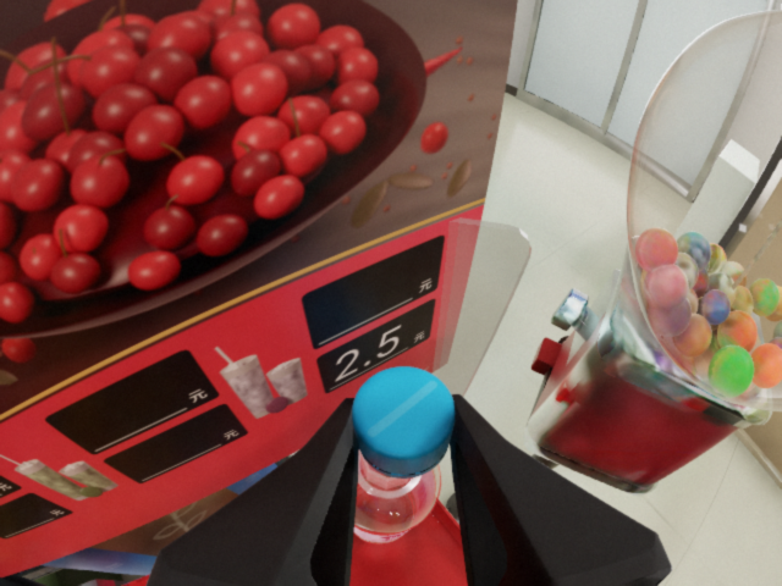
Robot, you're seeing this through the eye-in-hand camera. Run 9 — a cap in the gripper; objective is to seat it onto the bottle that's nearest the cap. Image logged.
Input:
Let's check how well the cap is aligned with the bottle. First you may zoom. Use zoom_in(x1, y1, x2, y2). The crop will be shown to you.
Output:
zoom_in(290, 380, 460, 550)
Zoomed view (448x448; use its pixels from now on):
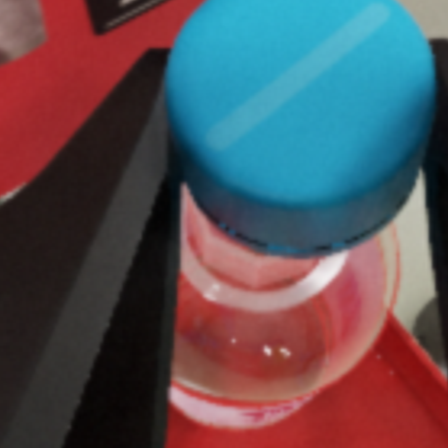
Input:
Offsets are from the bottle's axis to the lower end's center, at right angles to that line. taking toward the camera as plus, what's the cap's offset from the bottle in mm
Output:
+2.4 mm
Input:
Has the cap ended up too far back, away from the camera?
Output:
No
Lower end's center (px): (300, 143)
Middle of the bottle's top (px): (265, 191)
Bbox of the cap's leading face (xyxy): [179, 38, 422, 258]
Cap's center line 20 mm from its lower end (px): (300, 76)
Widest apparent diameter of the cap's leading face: 243 px
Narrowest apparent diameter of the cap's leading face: 219 px
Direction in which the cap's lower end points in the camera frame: [0.03, 0.68, 0.74]
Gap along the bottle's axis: 31.9 mm
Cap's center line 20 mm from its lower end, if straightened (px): (316, 82)
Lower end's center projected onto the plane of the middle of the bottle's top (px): (283, 210)
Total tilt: 5.0°
